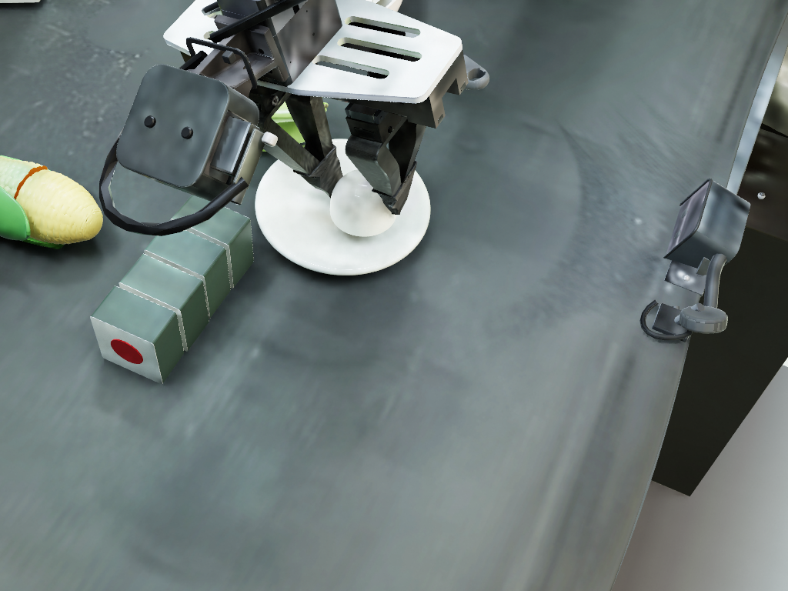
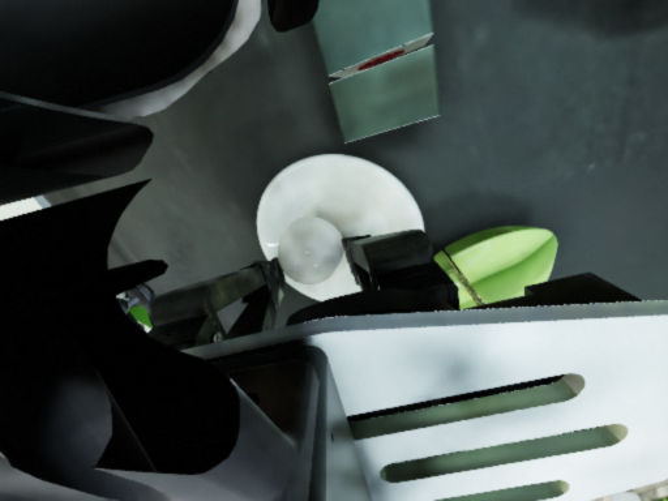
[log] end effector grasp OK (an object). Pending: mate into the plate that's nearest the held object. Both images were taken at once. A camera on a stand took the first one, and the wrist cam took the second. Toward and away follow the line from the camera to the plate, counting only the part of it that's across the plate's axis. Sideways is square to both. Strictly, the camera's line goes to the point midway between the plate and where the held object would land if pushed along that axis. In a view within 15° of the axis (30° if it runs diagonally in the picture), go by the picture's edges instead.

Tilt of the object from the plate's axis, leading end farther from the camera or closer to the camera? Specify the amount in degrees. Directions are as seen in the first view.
1° closer
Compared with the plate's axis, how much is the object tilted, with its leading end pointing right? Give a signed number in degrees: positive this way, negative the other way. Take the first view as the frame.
1
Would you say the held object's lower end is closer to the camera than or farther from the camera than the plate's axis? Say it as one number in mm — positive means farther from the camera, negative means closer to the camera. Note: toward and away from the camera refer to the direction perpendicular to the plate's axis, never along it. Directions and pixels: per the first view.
-7
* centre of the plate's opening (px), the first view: [344, 202]
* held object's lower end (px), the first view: [363, 211]
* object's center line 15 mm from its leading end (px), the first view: [363, 193]
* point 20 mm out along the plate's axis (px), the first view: [344, 179]
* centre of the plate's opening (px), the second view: [335, 242]
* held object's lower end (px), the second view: [313, 245]
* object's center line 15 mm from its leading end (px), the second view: [307, 258]
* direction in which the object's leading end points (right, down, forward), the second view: [0.16, -0.51, 0.84]
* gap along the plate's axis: 1 mm
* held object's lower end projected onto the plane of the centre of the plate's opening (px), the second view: [313, 243]
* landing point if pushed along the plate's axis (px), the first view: [363, 213]
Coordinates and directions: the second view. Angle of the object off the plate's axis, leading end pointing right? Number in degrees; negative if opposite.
-2
